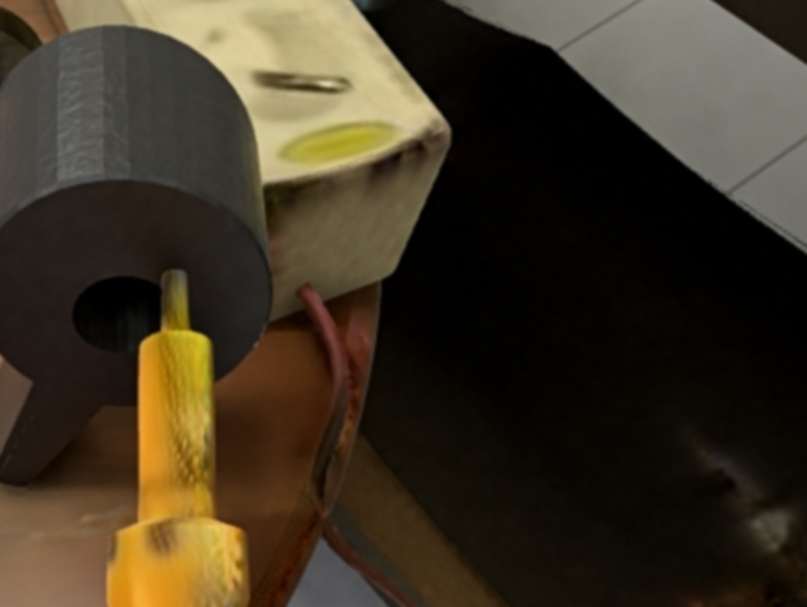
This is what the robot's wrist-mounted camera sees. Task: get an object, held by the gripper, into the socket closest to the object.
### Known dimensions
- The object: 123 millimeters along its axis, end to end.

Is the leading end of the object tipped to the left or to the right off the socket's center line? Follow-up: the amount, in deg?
1° right
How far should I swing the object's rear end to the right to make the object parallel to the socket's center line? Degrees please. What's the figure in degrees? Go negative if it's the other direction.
1
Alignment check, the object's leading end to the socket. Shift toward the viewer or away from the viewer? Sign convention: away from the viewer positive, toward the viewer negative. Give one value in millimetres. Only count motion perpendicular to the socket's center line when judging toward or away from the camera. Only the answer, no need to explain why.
8.9
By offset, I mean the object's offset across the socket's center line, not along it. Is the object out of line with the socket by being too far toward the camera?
Yes
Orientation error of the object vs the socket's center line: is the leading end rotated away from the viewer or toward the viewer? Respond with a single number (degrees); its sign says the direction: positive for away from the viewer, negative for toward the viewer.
-14
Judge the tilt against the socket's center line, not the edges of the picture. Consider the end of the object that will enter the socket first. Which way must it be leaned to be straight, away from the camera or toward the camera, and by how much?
Away from the camera, 14°
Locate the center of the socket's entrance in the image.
(124, 319)
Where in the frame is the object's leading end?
(174, 277)
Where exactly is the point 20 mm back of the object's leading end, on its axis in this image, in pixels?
(177, 405)
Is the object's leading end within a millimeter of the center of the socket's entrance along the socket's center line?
yes
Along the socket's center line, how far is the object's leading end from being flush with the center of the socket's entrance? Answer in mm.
0.7 mm
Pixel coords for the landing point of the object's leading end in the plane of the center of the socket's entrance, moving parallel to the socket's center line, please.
(174, 273)
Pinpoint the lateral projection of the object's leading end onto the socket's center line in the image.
(124, 322)
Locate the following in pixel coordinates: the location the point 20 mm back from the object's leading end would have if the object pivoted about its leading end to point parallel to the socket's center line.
(180, 389)
